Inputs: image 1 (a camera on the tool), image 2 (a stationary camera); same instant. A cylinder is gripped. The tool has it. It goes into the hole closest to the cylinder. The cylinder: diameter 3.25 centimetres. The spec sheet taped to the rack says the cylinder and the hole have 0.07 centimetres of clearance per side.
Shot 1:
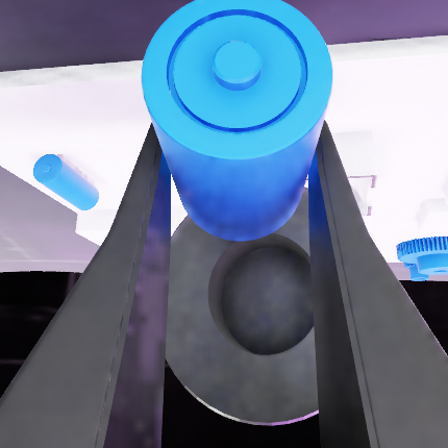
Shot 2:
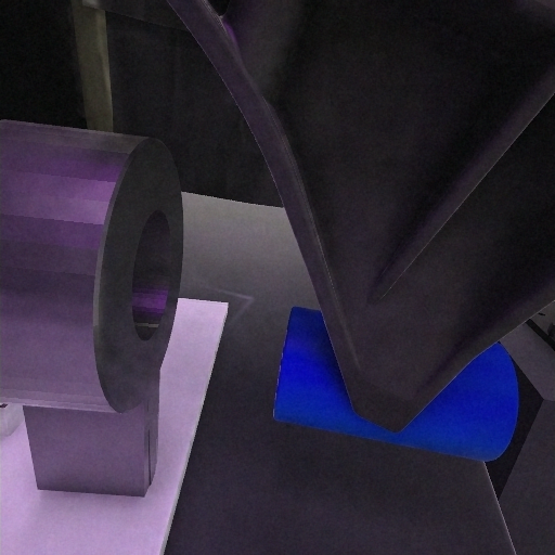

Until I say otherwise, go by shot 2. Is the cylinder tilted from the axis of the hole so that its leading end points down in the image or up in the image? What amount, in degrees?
Up, 4 degrees
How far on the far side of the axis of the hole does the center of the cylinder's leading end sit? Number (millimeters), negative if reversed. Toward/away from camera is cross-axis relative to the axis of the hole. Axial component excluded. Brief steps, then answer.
Leading end at (281, 360), hole at (154, 275)
Gap along the axis ≈ 36.5 mm
Pushed straight in, it lands at (155, 349)
Its miss has a component of 11.2 px away from the camera
Scale that way ≈ 0.95 px/mm
Offset = 11.2 / 0.95 = 11.8 mm
So: +11.8
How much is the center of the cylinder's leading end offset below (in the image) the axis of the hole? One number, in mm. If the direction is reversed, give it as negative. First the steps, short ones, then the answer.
Leading end at (281, 360), hole at (154, 275)
Gap along the axis ≈ 36.5 mm
Pushed straight in, it lands at (155, 349)
Its miss has a component of 72.9 px down in the image
Scale that way ≈ 3.66 px/mm
Offset = 72.9 / 3.66 = 19.9 mm
So: +19.9
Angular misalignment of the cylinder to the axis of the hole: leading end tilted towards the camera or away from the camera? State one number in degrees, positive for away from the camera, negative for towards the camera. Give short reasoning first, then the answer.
Leading end at (281, 360)
50 mm back along its center line: (456, 392)
If it were straight, that would be at (446, 375)
The difference has a component of 12.5 px towards the camera
At about 1.92 px/mm, that's 12.5 / 1.92 = 6.5 mm
Its tail end leans asin(6.5 / 50) = 7° that way, so its leading end points away from the camera
So: +7
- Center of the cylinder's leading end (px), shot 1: (240, 177)
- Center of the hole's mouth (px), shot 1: (263, 291)
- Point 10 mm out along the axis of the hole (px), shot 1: (259, 286)
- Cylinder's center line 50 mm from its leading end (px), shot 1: (237, 89)
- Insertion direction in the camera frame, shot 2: [-0.99, -0.10, -0.05]
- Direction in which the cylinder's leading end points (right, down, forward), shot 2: [-0.98, -0.16, 0.09]
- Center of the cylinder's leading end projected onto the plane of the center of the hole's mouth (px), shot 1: (259, 213)
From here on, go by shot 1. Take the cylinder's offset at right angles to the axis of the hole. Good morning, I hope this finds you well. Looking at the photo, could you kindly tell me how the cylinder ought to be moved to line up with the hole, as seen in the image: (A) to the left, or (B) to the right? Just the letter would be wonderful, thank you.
B
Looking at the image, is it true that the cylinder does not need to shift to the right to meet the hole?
No
